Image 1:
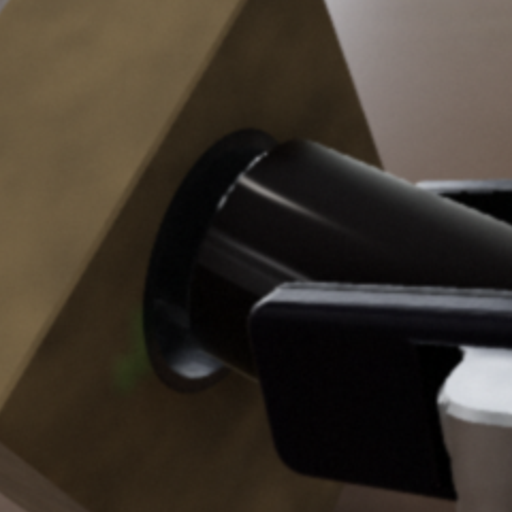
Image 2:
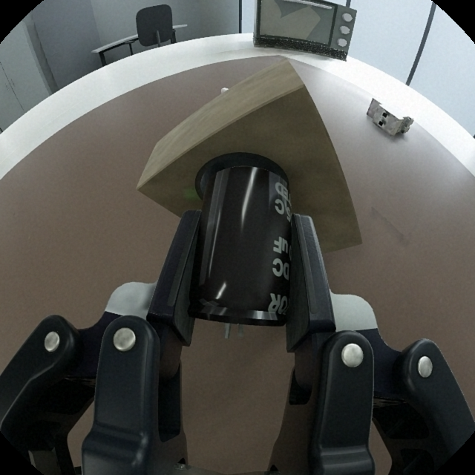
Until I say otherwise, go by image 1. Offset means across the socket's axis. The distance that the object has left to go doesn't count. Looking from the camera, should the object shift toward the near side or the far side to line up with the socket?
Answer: Near side
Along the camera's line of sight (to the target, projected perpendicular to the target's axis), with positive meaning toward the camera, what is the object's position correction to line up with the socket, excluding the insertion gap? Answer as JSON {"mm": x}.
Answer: {"mm": 0.8}
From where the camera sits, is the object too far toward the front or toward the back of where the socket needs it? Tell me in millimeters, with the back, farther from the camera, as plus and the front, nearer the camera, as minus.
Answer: +0.8 mm
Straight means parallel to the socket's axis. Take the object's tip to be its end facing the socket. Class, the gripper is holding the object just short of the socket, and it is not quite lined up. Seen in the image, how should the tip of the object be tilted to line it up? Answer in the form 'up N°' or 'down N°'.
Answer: down 8°
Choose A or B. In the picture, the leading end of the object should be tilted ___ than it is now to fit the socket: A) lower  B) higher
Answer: A
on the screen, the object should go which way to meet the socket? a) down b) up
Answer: a
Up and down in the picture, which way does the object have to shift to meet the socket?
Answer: Down
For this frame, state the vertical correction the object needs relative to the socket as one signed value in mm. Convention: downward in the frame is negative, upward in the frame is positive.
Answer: -3.2 mm
